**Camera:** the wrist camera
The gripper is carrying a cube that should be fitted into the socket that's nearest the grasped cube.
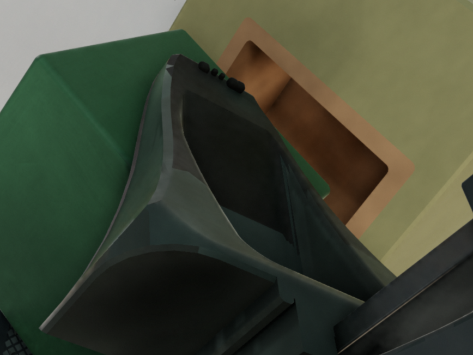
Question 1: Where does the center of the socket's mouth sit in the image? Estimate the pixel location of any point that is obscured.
(258, 177)

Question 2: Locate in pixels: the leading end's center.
(193, 173)

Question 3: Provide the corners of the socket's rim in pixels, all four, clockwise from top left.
(249, 37), (390, 168), (267, 322), (155, 183)

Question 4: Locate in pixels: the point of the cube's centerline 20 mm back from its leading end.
(145, 197)

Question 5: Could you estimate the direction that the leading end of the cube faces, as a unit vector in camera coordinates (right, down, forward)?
[0.56, -0.18, 0.81]

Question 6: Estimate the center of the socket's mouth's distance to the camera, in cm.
19.4 cm

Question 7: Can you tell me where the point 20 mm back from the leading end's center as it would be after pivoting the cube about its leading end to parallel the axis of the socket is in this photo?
(133, 175)

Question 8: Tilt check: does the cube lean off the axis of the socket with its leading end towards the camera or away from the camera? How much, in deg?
7° away

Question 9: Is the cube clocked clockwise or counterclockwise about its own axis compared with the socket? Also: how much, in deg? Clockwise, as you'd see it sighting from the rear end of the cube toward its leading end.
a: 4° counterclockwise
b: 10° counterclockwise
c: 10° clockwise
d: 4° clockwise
c

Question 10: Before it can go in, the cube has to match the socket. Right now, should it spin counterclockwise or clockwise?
counterclockwise

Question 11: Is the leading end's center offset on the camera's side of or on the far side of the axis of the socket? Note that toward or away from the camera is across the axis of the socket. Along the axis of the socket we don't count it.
Far side

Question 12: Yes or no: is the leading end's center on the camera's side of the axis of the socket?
No

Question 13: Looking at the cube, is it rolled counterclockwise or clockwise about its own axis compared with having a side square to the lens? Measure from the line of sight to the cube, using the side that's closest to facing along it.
Counterclockwise

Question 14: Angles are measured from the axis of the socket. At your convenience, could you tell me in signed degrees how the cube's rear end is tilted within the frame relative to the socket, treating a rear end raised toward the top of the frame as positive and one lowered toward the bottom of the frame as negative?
-14°
